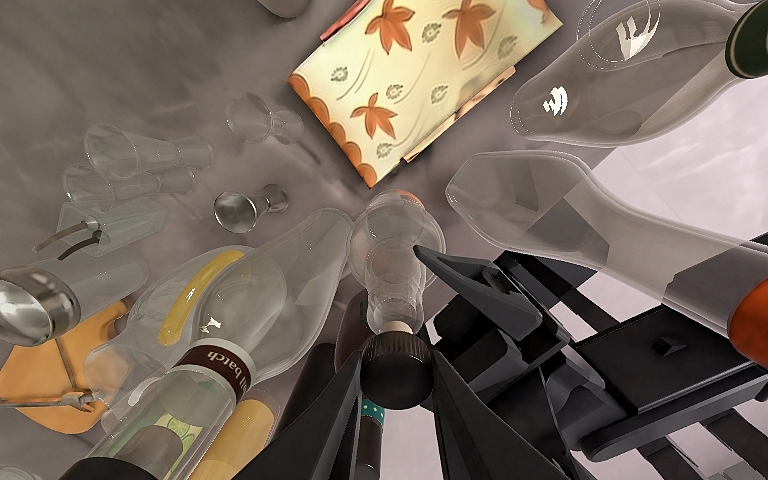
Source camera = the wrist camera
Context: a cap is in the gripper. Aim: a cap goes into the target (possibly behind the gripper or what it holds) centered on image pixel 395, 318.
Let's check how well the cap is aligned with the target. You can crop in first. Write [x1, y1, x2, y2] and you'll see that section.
[340, 270, 500, 430]
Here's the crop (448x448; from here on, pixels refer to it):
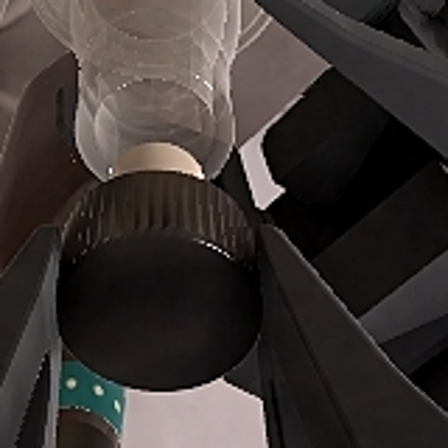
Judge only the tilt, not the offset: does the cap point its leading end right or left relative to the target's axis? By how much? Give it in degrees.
0°
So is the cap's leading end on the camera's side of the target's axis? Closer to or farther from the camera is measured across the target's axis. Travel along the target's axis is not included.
Yes
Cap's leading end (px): [156, 177]
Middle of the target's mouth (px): [154, 134]
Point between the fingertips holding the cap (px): [157, 260]
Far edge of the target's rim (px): [154, 185]
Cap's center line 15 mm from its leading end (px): [157, 246]
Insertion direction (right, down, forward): [0.04, -0.32, 0.95]
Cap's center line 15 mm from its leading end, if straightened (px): [156, 245]
